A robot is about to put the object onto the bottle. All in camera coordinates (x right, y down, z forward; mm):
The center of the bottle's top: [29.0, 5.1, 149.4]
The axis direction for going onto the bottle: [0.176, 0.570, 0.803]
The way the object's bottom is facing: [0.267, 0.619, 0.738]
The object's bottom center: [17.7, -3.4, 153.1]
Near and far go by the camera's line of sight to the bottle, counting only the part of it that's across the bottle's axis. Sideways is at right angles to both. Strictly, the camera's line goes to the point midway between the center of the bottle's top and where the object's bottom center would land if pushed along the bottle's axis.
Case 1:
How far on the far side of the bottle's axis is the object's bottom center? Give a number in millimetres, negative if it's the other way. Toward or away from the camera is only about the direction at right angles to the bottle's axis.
9

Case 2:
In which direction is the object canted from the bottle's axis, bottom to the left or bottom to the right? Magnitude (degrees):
5° right

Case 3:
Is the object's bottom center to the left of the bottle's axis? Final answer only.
Yes

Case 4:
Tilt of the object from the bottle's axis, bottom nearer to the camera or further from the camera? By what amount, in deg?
4° nearer
